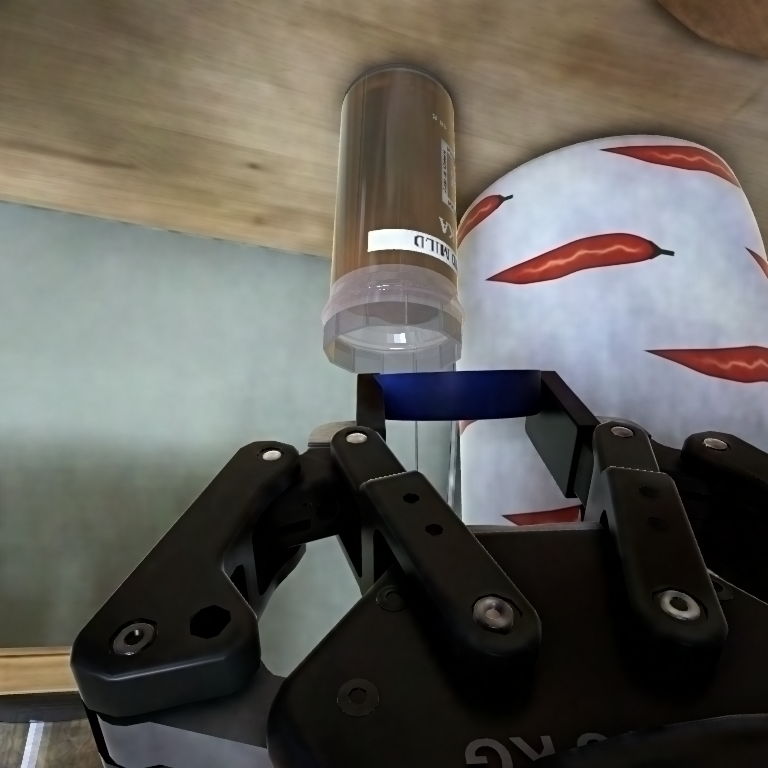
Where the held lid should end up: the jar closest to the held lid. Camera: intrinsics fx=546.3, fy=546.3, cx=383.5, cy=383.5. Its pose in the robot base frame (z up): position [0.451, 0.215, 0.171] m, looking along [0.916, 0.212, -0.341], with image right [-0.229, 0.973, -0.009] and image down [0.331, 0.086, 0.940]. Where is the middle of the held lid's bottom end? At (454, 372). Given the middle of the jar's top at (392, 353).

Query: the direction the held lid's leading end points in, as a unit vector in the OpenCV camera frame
[-0.03, -1.00, 0.00]

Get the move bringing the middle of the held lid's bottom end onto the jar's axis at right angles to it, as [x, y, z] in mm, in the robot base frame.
[10.4, -16.7, 0.0]

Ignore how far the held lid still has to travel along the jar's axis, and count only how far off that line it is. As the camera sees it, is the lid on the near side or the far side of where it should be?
the near side

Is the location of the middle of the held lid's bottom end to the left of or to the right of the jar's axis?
Right

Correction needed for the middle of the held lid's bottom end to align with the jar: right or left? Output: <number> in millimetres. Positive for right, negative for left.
-19

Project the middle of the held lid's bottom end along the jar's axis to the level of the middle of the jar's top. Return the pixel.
(453, 346)

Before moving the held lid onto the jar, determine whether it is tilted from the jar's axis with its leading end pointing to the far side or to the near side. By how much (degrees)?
20° to the near side

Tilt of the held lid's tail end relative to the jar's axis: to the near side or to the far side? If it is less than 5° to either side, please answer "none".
Far side

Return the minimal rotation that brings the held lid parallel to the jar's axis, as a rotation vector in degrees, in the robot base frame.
[7, -19, 0]

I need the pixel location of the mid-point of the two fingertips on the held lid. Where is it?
(452, 397)

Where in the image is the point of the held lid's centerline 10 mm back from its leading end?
(455, 405)

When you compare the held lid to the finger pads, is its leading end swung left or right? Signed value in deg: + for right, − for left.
-1

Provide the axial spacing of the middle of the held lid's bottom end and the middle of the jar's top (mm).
9

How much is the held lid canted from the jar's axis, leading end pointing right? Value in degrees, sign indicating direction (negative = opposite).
-1

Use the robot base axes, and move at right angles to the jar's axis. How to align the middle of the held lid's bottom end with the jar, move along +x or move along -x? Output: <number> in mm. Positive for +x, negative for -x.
10
